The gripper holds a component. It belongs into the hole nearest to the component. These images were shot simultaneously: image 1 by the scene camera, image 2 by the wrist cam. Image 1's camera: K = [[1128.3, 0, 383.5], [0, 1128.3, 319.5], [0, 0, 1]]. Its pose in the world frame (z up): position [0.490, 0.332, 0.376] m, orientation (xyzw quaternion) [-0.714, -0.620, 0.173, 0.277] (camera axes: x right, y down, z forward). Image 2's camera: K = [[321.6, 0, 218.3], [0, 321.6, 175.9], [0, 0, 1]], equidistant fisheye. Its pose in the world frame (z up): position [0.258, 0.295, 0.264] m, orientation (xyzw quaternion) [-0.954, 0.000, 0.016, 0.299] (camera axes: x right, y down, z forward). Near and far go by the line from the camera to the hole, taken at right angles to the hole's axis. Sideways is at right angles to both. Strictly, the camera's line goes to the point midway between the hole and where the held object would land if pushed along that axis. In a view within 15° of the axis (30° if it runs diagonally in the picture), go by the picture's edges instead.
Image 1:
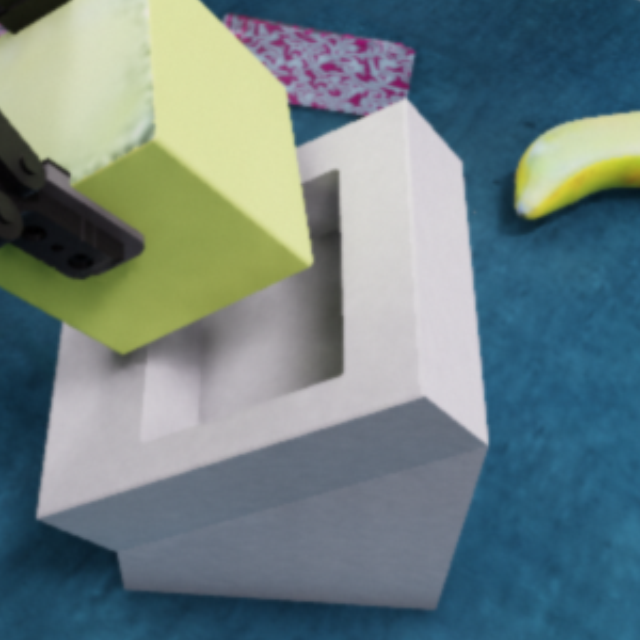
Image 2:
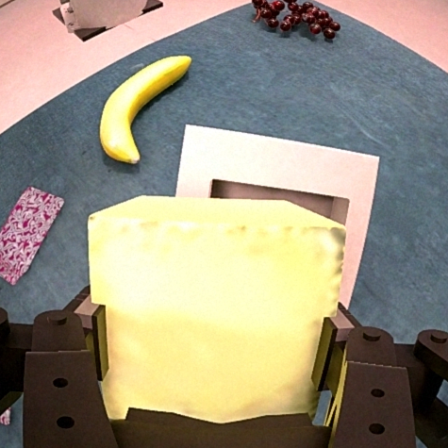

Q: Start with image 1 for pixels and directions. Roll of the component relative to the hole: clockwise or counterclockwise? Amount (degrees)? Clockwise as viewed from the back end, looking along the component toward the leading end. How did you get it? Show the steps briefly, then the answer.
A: Across its leading end, its midline runs from (119, 264) to (301, 171)
Matched to the hole, that would run from (119, 255) to (302, 181)
So it's rolled about 6° counterclockwise
Answer: 6° counterclockwise

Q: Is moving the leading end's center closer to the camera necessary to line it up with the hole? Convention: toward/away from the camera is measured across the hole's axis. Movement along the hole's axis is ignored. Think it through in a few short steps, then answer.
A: Image 1: leading end at (207, 219), hole at (240, 303)
Image 2: leading end at (210, 270), hole at (270, 258)
Let g be the gap along the axis, d the offset away from image 1's camera, and s the offset downward in image 1
s ≈ -14.2 mm
In image 1 it looks 23.8 mm out along the axis: 0.75 g + 0.66 d + 0.02 s = 23.8
In image 2 it looks -28.8 mm across the axis (right is positive): -0.98 d + 0.18 s = -28.8
Solving: g = 8.5 mm, d = 26.8 mm
Answer: Yes

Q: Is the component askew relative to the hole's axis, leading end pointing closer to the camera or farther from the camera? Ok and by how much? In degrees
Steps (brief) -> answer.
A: If it were straight, the component would be seen about 53° from end-on
It's seen about 49° from end-on
Its back end leans 53 - 49 = 4° closer to the camera, so its leading end points farther from the camera
Answer: 4° farther

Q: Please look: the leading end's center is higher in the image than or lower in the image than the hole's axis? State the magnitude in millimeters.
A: 14.2 mm higher
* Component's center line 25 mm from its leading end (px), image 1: (155, 179)
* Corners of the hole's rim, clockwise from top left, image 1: (156, 245), (340, 166), (344, 375), (139, 444)
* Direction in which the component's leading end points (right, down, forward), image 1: [0.49, 0.40, 0.77]
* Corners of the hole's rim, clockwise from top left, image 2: (210, 177), (350, 198), (321, 325), (191, 311)
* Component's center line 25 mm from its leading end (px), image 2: (210, 288)
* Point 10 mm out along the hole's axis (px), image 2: (273, 264)
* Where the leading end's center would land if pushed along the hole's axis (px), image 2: (211, 264)
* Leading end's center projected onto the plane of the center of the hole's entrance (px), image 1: (224, 233)

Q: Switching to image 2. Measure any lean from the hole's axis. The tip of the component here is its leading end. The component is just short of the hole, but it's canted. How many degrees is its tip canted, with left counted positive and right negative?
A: +3°

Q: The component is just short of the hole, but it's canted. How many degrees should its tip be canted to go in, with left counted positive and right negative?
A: -3°
